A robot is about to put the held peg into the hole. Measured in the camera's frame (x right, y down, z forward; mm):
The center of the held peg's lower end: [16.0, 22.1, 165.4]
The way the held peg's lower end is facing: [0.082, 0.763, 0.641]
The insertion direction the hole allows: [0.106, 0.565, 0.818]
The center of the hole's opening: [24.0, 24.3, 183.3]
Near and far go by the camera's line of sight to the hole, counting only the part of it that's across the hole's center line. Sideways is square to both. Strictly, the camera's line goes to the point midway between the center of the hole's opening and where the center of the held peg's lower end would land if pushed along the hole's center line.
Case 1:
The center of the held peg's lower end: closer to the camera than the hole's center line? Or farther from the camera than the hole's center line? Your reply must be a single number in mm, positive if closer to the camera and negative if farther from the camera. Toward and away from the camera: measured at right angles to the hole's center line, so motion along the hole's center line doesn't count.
8.6
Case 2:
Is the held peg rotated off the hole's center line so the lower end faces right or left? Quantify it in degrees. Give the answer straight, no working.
1 degree left
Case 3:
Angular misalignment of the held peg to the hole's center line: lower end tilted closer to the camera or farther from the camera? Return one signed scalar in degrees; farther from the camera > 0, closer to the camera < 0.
-15
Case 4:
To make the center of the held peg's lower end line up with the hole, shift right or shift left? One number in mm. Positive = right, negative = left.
6.0
